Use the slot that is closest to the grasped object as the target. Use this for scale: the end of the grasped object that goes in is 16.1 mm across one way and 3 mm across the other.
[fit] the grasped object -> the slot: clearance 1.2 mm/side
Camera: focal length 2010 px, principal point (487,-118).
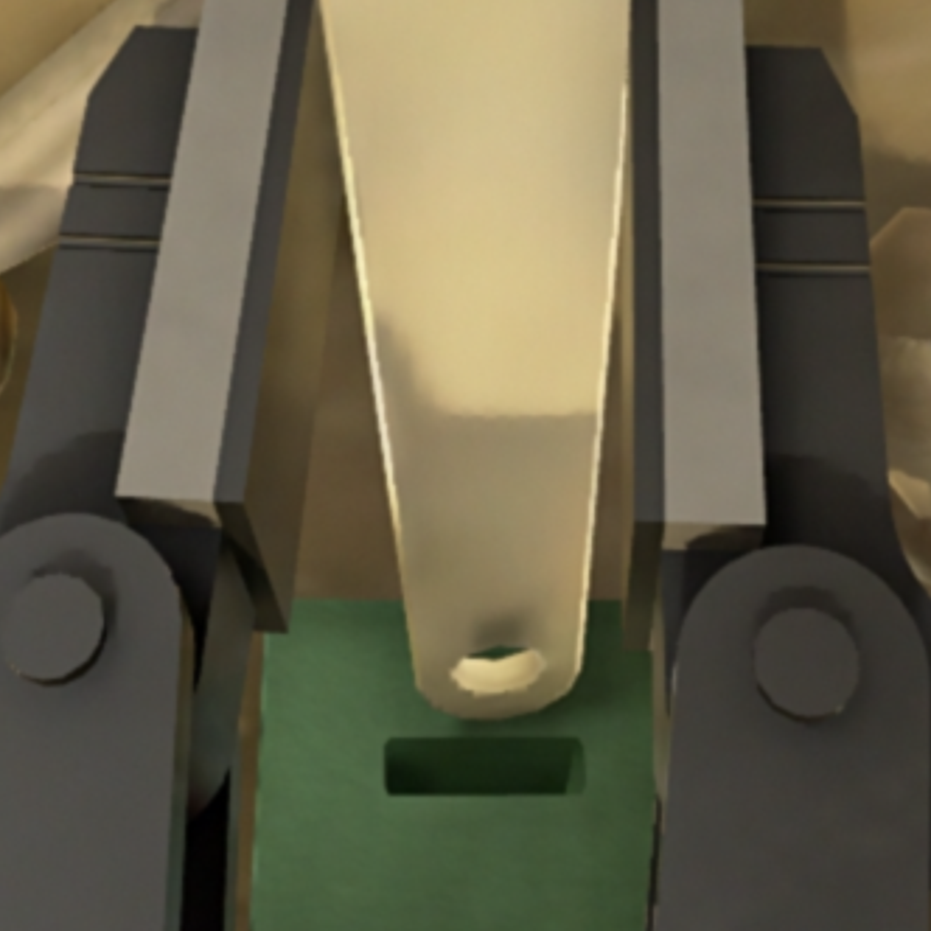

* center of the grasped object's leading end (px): (498,706)
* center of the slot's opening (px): (484,765)
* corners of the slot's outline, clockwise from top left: (383,737), (583,736), (587,794), (383,796)
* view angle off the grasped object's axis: 26 degrees
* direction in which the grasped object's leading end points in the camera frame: [0.02, 0.75, 0.67]
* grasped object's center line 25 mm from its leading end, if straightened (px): (517,568)
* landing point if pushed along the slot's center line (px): (497,712)
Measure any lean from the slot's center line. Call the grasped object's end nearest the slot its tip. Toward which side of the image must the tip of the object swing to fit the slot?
Left
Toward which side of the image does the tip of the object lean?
Right
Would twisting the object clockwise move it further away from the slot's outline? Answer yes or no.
No
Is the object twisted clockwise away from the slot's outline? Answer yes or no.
No
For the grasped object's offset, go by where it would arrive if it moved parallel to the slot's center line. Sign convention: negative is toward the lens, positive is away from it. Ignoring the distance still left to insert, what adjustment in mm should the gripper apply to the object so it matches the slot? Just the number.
-5
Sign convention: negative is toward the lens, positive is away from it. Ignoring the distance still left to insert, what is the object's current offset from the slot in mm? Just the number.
5
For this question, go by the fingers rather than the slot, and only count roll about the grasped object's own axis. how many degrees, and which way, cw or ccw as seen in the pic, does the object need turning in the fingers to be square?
9° cw
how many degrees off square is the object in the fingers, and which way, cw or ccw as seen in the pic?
9° ccw
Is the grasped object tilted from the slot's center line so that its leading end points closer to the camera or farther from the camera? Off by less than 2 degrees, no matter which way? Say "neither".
neither
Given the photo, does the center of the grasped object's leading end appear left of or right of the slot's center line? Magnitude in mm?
1 mm right
